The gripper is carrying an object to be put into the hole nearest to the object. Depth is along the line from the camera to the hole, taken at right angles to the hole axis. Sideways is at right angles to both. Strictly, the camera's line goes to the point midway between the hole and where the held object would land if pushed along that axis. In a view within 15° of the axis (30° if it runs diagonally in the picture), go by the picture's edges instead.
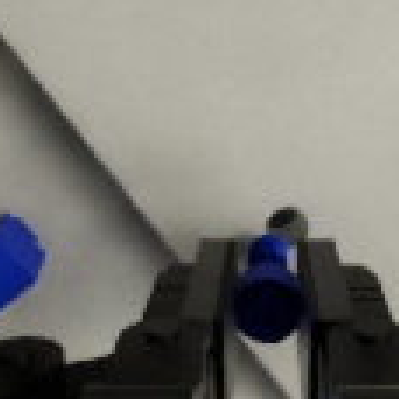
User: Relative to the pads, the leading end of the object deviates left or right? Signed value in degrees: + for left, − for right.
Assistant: 0
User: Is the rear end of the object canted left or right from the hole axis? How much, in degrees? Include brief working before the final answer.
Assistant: Leading end at (268, 251)
20 mm back along its center line: (267, 291)
If it were straight, that would be at (282, 288)
The difference has a component of 14.7 px left
At about 5.32 px/mm, that's 14.7 / 5.32 = 2.8 mm
Its rear end leans asin(2.8 / 20) = 8° that way, so its leading end points right
=> Left, 8°
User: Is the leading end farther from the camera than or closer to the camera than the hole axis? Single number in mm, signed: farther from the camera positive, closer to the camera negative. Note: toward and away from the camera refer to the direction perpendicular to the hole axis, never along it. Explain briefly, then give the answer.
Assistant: Leading end at (268, 251), hole at (287, 228)
Gap along the axis ≈ 0.7 mm
Pushed straight in, it lands at (267, 250)
Its miss has a component of 12.6 px farther from the camera
Scale that way ≈ 4.43 px/mm
Offset = 12.6 / 4.43 = 2.8 mm
=> 2.8
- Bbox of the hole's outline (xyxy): [266, 207, 308, 248]
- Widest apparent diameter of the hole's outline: 43 px
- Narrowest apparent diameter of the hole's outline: 39 px
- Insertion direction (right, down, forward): [-0.13, -0.24, 0.96]
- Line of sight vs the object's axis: 22°
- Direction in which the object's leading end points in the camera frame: [0.01, -0.27, 0.96]
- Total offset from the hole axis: 6.4 mm
